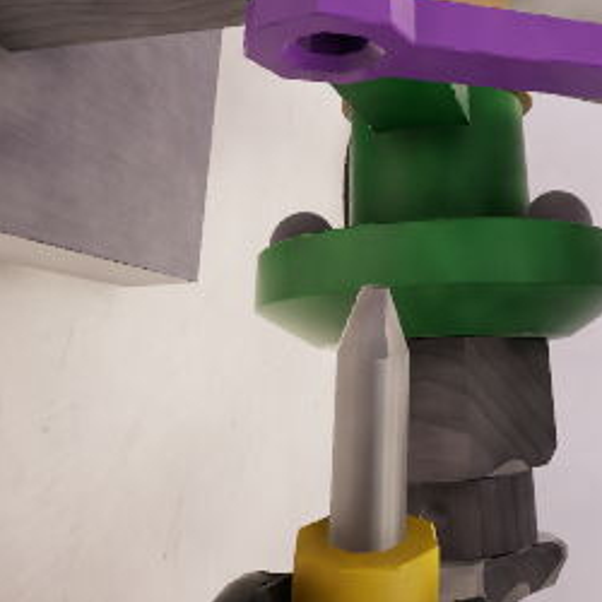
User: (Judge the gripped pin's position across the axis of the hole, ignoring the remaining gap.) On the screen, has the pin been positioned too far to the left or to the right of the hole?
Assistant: It has been positioned too far to the right.
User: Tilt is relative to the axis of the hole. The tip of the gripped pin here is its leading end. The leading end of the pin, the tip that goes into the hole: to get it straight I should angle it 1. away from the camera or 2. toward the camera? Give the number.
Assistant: 1
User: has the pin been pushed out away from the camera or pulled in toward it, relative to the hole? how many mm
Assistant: pushed out away from the camera, 4 mm
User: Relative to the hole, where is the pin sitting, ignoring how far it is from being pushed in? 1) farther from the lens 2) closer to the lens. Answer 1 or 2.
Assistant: 1
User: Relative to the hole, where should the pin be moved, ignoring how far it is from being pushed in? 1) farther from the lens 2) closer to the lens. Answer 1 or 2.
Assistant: 2
